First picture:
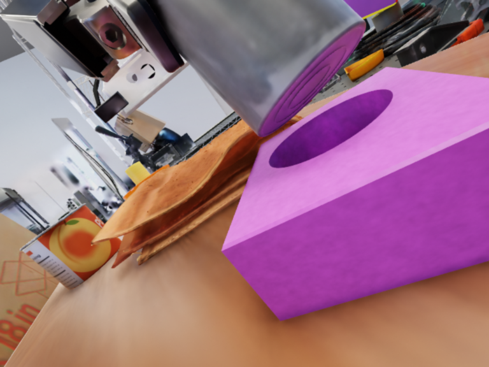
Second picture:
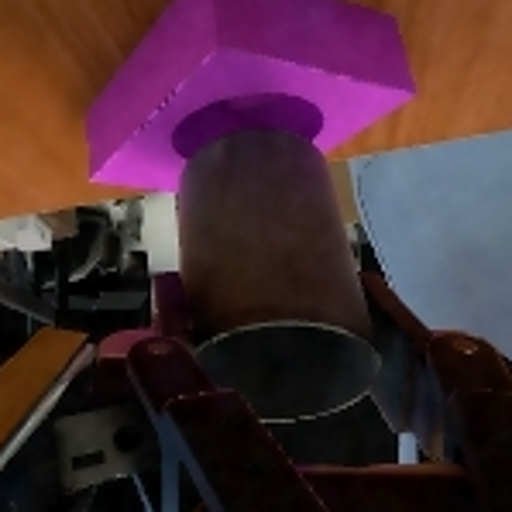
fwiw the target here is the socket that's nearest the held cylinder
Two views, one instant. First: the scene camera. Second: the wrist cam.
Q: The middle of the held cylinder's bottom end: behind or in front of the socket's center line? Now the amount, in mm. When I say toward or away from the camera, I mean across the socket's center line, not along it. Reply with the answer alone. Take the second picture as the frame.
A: Behind, 4.1 mm

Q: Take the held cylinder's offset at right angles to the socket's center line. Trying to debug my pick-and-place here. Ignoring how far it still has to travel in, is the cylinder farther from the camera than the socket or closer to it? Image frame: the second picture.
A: Farther

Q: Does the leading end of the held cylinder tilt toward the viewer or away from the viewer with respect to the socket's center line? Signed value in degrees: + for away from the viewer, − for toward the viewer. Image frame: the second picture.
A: 22

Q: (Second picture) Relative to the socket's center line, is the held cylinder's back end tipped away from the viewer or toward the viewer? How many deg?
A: Toward, 22°
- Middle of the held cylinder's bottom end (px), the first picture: (309, 88)
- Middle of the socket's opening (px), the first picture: (323, 128)
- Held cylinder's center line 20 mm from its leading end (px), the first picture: (265, 45)
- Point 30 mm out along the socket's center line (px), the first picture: (276, 48)
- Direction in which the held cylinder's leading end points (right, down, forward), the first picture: [0.67, 0.73, -0.09]
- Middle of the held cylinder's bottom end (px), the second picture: (253, 183)
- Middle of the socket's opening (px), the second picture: (246, 133)
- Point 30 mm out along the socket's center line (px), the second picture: (260, 230)
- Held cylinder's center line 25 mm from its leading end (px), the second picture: (262, 250)
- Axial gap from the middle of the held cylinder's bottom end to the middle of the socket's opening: 14.3 mm
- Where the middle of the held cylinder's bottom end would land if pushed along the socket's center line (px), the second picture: (246, 140)
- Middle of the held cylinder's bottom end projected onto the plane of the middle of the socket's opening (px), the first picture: (331, 126)

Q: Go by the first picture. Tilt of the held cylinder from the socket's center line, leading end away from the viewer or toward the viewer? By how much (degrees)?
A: Toward, 18°

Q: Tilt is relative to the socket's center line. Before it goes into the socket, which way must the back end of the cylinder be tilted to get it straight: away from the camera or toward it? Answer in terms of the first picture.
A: The back end must be tilted 18° toward the camera.
